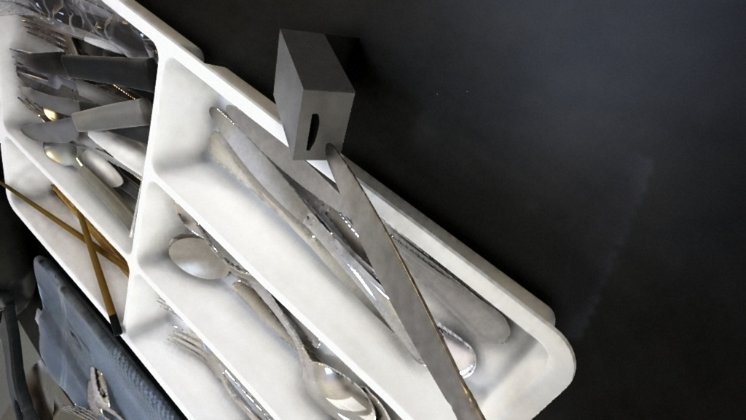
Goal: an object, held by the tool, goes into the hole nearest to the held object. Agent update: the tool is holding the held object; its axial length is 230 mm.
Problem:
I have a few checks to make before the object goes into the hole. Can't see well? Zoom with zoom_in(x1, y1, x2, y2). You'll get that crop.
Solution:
zoom_in(220, 50, 420, 250)
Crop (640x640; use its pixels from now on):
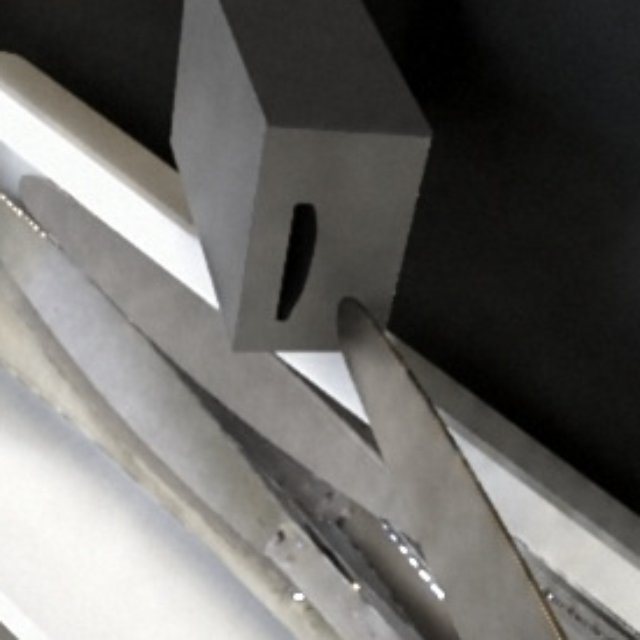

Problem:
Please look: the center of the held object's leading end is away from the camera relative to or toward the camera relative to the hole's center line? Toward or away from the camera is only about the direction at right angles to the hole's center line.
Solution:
Away

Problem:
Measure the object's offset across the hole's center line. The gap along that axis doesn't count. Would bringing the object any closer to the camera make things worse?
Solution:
No

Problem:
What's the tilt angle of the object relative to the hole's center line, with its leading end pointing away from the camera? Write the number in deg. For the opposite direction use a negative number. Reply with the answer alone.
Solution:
2

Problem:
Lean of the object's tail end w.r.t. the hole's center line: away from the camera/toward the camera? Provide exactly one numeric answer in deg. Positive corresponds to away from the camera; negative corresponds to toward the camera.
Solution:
-2

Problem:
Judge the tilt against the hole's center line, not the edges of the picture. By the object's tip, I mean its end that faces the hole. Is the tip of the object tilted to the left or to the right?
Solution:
The tip is tilted to the left.

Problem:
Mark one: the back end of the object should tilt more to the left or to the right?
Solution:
left
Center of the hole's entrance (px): [298, 264]
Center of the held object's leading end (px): [339, 308]
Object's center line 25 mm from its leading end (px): [401, 421]
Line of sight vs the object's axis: 38°
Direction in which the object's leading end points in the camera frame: [-0.37, -0.65, 0.66]
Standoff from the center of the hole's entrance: 2 mm
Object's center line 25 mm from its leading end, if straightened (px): [388, 431]
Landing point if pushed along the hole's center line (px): [335, 297]
